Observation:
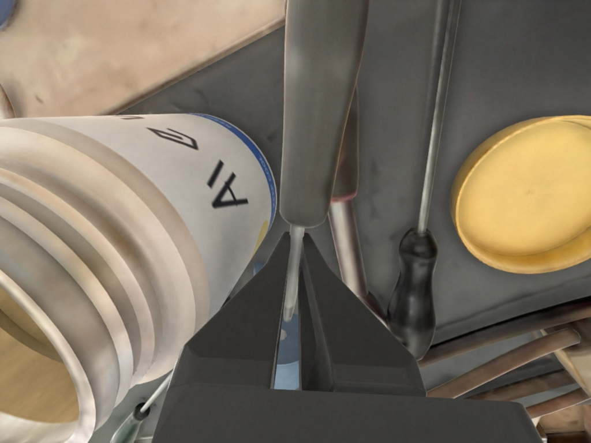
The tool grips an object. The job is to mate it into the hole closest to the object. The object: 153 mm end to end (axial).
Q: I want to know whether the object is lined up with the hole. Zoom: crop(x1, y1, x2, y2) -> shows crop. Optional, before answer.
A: crop(240, 250, 340, 350)
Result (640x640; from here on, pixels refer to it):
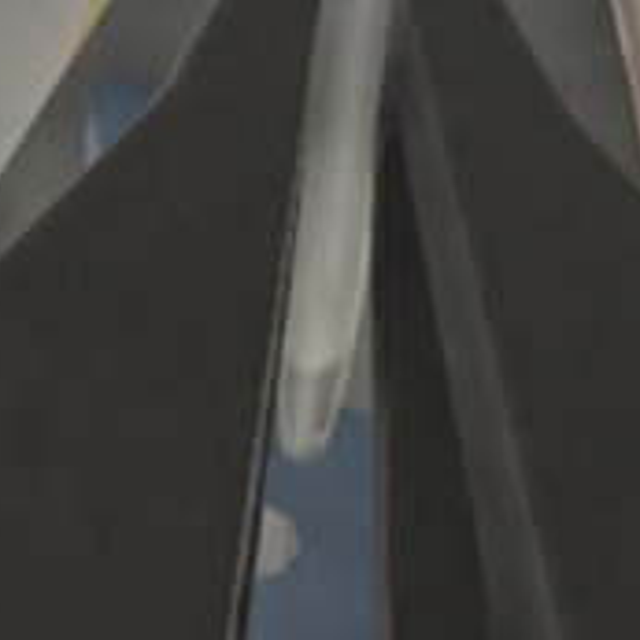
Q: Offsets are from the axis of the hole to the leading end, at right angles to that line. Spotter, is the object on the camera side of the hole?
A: No
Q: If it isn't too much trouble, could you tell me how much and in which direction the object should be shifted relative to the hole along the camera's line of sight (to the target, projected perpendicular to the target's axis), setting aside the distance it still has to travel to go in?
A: 1.8 mm toward the camera
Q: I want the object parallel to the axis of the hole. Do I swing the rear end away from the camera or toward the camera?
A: away
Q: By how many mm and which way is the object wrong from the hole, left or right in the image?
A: 3.6 mm right
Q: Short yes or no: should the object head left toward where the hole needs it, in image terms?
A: Yes
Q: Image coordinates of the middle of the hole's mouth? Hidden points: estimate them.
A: [250, 539]
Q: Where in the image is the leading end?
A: [302, 448]
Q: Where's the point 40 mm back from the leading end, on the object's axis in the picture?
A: [345, 83]
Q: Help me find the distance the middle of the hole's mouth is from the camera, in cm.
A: 16.5 cm
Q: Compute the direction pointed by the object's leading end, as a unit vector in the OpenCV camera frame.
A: [-0.09, 0.86, 0.50]
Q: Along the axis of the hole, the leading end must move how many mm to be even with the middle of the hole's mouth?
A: 9.1 mm
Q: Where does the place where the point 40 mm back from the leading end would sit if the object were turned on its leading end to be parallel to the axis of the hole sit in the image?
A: [347, 45]
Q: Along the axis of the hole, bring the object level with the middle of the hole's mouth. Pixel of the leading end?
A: [293, 528]
